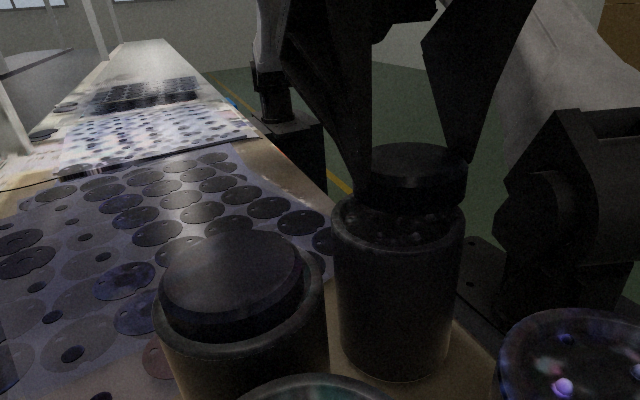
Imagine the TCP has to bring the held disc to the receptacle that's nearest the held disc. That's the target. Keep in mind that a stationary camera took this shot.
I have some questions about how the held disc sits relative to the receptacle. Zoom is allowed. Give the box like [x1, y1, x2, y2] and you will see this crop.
[270, 30, 530, 290]
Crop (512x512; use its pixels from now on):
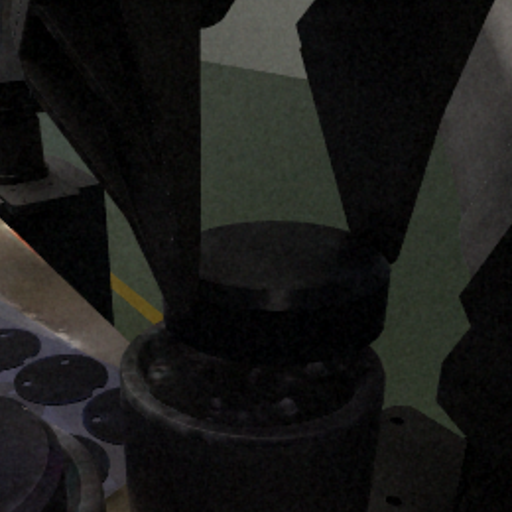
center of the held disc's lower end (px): (270, 312)
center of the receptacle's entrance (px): (247, 359)
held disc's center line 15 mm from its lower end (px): (272, 261)
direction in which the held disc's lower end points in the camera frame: [0.07, 0.89, 0.45]
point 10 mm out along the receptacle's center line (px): (248, 328)
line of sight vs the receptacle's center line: 59°
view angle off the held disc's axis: 65°
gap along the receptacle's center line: 0.013 m
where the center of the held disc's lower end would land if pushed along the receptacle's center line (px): (268, 354)
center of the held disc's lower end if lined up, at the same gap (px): (249, 317)
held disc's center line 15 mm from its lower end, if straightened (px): (272, 261)
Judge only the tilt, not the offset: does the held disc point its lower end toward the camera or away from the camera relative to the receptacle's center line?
toward
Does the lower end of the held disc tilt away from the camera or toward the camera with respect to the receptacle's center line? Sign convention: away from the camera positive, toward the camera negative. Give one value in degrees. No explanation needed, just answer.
-2
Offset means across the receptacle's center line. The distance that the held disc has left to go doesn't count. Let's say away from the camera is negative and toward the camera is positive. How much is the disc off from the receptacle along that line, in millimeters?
-3 mm
